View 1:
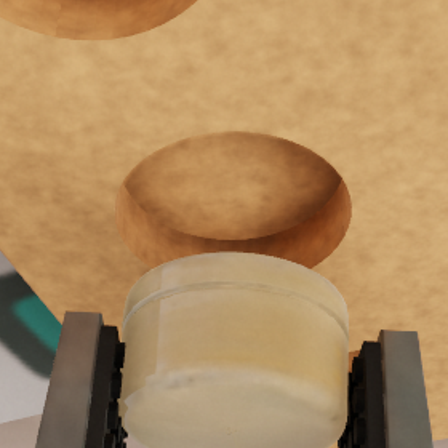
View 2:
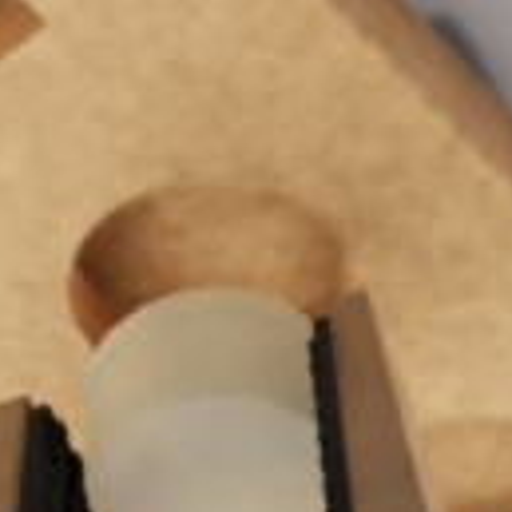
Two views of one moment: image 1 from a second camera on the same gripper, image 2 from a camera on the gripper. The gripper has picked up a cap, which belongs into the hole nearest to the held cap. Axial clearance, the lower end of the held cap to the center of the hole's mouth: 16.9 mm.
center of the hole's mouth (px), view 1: (232, 217)
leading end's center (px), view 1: (235, 311)
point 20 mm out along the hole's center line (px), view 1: (234, 330)
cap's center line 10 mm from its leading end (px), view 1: (233, 378)
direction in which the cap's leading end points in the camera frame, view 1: [0.05, -0.81, 0.59]
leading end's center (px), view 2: (214, 392)
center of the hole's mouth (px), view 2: (212, 291)
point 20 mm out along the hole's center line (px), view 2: (217, 410)
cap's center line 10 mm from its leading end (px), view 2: (218, 450)
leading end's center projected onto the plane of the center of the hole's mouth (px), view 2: (211, 292)
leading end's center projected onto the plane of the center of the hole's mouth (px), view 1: (234, 217)
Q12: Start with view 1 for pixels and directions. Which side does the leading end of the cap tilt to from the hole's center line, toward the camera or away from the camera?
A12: toward
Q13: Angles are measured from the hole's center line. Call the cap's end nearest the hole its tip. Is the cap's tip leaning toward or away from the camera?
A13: It's leaning toward the camera.
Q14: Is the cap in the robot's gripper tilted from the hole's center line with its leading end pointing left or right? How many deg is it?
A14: 3° right
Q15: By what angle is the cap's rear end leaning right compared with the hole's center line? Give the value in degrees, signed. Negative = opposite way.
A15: -3
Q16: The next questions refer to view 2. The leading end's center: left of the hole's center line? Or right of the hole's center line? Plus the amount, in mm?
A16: 0.2 mm left
